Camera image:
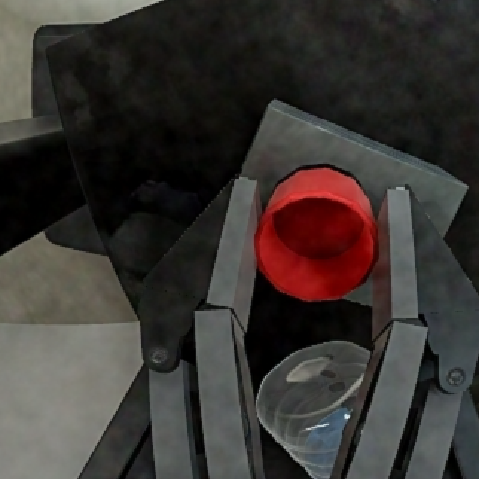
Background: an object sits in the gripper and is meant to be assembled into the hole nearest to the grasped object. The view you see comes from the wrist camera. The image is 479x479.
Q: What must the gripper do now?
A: Tilt the object's rear end 4° to the right, pivoting on its leading end. Then push it straight in.
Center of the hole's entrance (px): (318, 213)
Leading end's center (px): (319, 216)
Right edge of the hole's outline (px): (370, 205)
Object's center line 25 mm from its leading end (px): (317, 245)
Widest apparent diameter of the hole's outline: 104 px
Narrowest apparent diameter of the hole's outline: 94 px
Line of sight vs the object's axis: 20°
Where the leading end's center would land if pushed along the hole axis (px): (319, 213)
